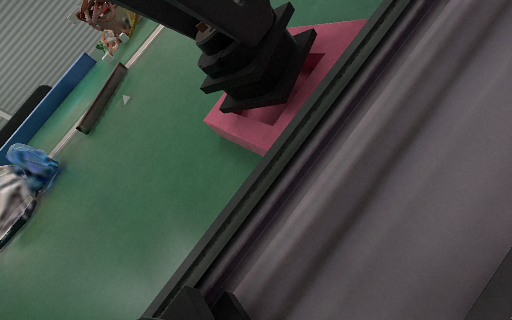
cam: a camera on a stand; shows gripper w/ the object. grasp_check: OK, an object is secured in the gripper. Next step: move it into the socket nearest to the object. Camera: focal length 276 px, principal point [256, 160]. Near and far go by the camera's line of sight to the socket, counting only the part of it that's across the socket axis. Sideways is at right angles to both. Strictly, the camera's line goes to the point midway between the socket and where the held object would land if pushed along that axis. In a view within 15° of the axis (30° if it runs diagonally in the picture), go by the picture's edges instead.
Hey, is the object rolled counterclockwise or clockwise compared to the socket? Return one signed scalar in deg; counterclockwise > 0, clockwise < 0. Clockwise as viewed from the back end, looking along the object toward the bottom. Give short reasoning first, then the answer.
Across its bottom, its midline runs from [251, 109] to [282, 46]
Matched to the socket, that would run from [243, 109] to [290, 44]
So it's rolled about 17° counterclockwise
Answer: 17
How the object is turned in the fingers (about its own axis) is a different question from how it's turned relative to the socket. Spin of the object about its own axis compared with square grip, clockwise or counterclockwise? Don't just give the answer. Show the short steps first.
Across its bottom, its midline runs from [251, 109] to [282, 46]
Square in the fingers, that would run from [243, 109] to [291, 44]
So it's rolled about 18° counterclockwise
Answer: Counterclockwise
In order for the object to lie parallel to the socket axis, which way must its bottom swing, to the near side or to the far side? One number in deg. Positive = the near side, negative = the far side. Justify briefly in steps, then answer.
Bottom at [267, 76]
20 mm back along its center line: [241, 46]
If it were straight, that would be at [242, 45]
The difference has a component of 0.5 px to the far side
At about 0.82 px/mm, that's 0.5 / 0.82 = 0.6 mm
Its back end leans asin(0.6 / 20) = 2° that way, so its bottom points to the near side
Answer: -2
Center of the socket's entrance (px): [269, 84]
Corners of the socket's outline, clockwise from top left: [267, 53], [325, 53], [272, 126], [224, 110]
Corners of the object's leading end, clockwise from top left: [253, 57], [317, 33], [286, 103], [223, 114]
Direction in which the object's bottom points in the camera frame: [0.62, 0.51, 0.59]
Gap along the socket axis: 6.2 mm
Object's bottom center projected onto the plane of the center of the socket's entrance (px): [274, 85]
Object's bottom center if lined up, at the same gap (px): [262, 76]
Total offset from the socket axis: 3.8 mm
